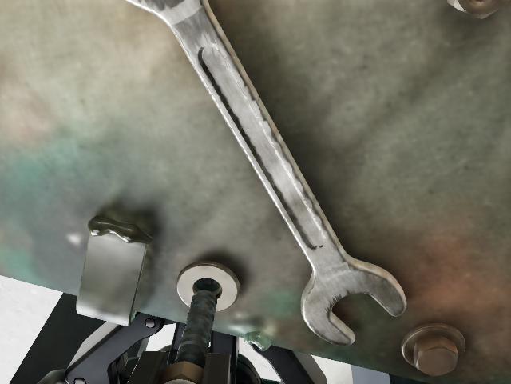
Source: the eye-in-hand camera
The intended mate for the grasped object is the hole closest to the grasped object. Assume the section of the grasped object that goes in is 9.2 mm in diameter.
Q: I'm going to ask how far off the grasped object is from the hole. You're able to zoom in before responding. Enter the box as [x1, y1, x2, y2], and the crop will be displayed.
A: [140, 254, 270, 384]
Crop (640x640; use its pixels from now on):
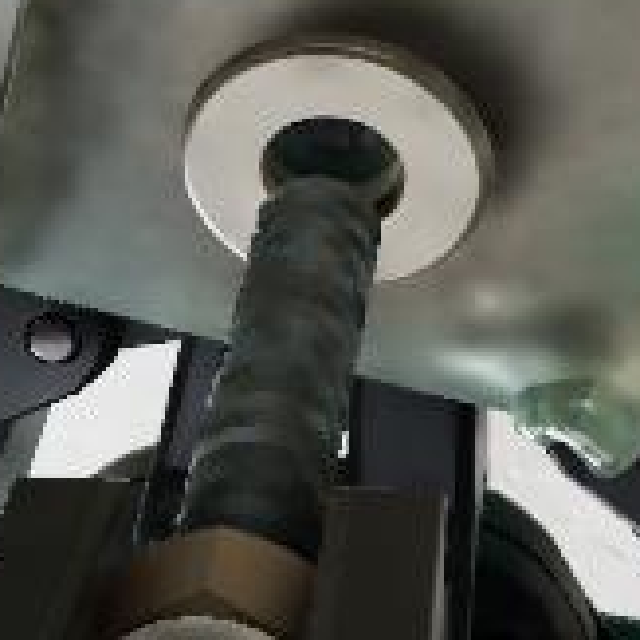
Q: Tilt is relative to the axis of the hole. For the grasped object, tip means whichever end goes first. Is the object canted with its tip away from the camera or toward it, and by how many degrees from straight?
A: Tip away from the camera, 5.3°
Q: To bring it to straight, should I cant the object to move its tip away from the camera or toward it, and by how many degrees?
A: Tip toward the camera, 5.3°
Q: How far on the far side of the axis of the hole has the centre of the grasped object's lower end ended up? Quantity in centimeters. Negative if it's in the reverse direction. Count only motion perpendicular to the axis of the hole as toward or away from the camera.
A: -0.18
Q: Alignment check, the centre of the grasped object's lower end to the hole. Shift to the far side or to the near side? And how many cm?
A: Far side, 0.18 cm
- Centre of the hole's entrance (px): (333, 174)
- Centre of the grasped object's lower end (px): (320, 222)
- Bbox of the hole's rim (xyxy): [260, 115, 406, 231]
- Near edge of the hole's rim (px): (346, 117)
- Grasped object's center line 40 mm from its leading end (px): (227, 628)
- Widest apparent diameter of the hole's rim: 149 px
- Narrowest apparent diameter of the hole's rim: 114 px
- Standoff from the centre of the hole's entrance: 0.75 cm
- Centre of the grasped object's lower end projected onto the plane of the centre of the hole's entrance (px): (335, 155)
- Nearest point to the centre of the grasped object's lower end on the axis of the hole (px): (317, 241)
